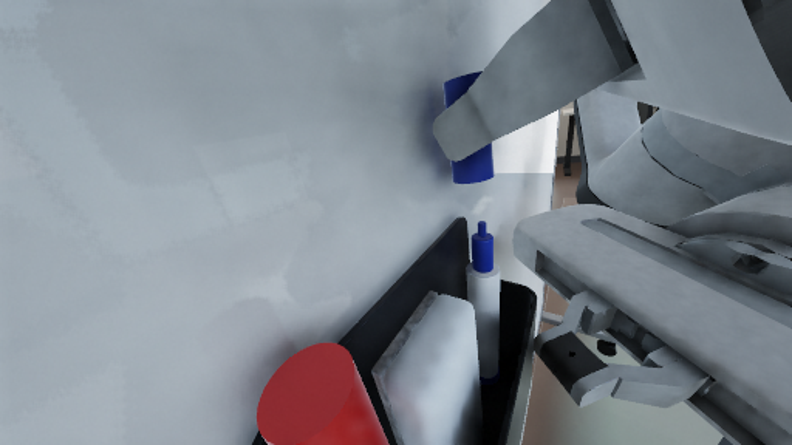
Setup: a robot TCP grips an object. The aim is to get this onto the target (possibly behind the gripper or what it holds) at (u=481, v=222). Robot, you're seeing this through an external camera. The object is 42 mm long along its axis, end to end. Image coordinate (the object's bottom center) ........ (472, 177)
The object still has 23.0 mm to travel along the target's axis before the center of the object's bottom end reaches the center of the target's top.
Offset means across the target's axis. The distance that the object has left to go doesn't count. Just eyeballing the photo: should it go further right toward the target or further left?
It should go further right.

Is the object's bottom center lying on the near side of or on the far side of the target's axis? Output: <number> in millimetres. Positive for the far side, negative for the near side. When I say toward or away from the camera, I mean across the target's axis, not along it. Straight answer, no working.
1

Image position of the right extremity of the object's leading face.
(494, 174)

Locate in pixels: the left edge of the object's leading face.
(452, 180)

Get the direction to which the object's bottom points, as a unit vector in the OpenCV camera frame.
[0.21, 0.90, 0.37]

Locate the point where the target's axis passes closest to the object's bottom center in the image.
(479, 177)

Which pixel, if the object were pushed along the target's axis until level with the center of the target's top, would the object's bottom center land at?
(475, 221)

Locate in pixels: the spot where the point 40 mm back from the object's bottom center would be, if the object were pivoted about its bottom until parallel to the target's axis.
(467, 82)

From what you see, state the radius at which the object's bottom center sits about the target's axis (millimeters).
3 mm
